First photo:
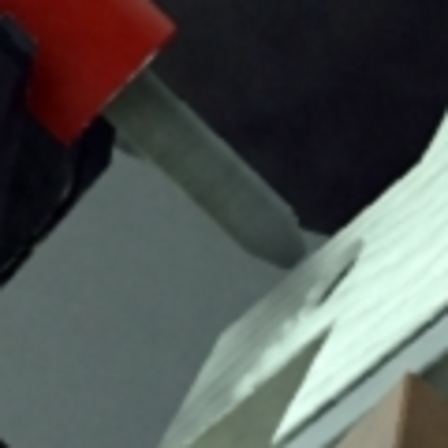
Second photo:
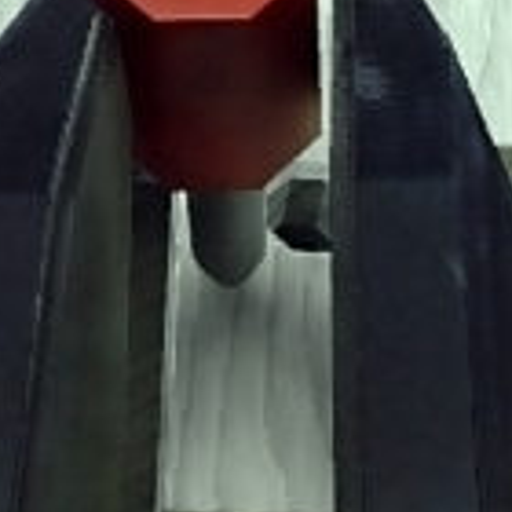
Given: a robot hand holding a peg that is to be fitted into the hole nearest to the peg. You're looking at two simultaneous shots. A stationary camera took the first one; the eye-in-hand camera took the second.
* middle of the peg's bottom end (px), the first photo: (299, 260)
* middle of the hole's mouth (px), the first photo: (331, 278)
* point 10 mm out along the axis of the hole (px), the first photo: (247, 210)
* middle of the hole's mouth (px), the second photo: (310, 208)
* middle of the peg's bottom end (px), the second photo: (231, 272)
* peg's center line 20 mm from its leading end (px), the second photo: (219, 128)
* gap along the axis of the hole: 2 mm
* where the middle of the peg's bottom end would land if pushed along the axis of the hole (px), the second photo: (228, 283)
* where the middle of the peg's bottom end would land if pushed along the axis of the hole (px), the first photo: (312, 270)
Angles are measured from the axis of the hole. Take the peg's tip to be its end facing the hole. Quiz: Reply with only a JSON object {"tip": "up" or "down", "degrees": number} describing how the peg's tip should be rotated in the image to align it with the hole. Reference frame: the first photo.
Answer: {"tip": "up", "degrees": 5.3}
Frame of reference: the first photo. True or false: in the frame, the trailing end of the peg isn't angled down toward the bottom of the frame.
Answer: True
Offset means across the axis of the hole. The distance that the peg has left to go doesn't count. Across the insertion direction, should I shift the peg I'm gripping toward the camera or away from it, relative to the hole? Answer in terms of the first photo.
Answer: I should shift it toward the camera.
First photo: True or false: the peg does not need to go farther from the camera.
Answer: True
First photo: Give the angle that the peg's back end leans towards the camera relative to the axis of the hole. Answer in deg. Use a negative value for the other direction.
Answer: -7.4
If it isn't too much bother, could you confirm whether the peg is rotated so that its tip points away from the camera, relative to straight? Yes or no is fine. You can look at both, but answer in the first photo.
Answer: No
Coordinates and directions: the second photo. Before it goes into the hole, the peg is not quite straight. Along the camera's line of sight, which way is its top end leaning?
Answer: Toward the camera
